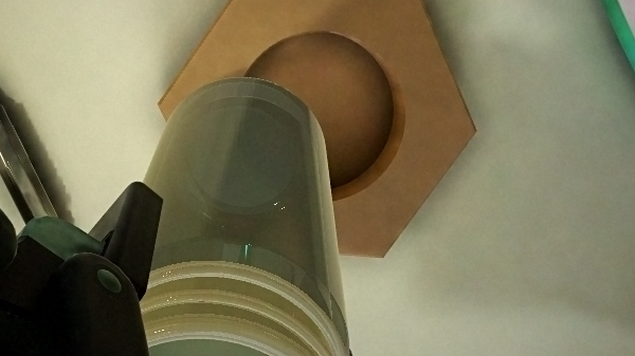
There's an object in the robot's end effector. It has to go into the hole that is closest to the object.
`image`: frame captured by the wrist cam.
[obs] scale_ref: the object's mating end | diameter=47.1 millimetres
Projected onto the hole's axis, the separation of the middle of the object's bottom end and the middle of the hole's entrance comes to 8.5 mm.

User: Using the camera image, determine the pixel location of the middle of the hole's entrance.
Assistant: (319, 118)
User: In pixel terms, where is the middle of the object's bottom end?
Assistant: (243, 151)
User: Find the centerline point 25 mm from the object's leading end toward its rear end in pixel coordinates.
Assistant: (238, 191)
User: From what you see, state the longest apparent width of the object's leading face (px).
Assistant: 160
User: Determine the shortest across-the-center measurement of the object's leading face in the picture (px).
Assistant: 145
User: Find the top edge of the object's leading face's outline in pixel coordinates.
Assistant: (242, 75)
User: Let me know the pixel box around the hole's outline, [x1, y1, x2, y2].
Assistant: [233, 31, 405, 201]
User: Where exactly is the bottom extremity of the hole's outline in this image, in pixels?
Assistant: (318, 202)
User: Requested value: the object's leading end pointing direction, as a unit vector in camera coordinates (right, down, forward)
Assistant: [0.03, -0.39, 0.92]
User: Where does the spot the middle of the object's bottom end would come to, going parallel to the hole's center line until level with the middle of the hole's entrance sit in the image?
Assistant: (242, 146)
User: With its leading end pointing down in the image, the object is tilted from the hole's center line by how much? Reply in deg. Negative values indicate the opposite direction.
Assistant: -15
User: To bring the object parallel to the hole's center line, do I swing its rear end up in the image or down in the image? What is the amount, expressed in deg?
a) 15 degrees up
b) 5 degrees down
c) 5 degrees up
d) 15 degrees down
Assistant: a
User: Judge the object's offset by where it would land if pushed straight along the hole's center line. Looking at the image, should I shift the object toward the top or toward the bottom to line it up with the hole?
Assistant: Shift it toward the top of the image.
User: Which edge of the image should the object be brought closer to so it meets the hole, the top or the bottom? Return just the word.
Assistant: top
